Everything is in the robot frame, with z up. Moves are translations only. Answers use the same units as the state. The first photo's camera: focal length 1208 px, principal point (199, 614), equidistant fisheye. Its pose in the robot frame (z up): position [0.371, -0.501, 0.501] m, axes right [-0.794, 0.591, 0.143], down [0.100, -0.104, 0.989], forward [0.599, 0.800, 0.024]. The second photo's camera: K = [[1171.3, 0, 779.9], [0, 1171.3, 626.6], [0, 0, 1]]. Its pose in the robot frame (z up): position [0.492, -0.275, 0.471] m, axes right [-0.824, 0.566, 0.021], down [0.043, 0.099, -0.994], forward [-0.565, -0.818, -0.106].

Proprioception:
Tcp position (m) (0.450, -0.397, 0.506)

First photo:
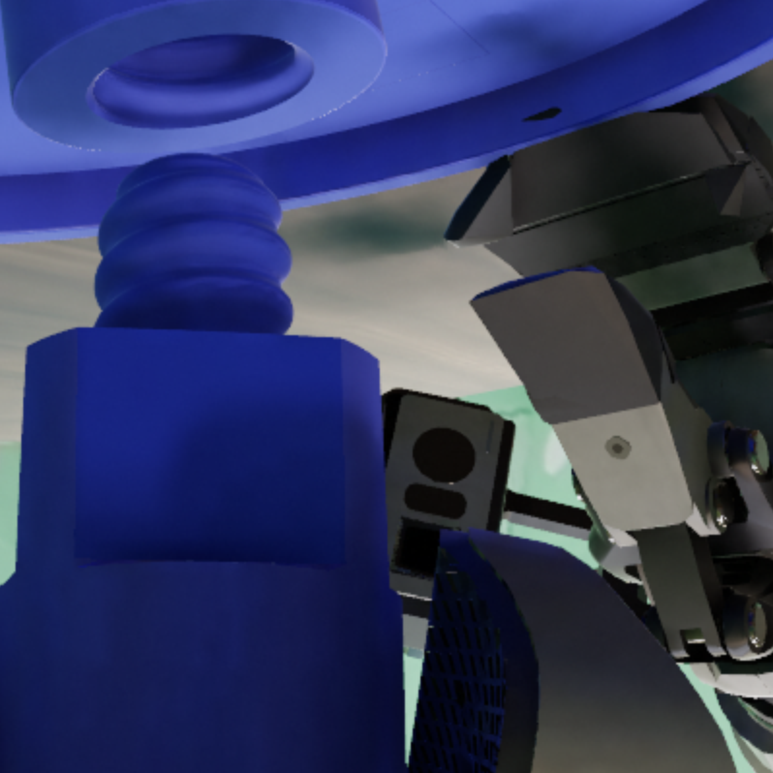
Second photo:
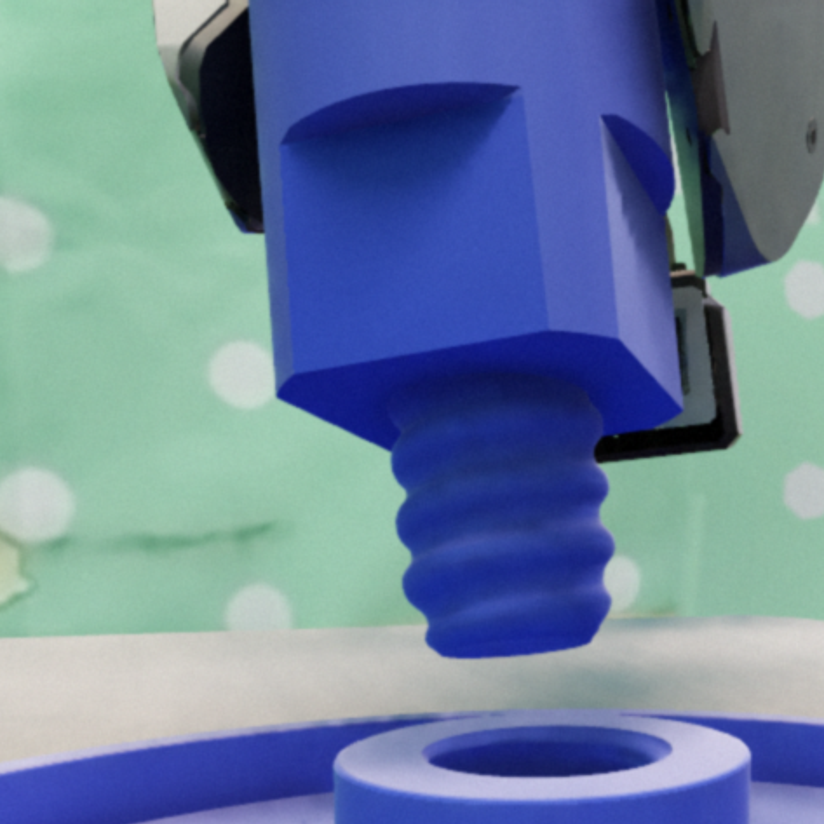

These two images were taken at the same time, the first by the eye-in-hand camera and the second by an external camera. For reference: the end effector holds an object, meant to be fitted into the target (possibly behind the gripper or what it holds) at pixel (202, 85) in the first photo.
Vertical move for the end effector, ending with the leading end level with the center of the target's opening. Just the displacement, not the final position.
(0.000, 0.000, -0.011)
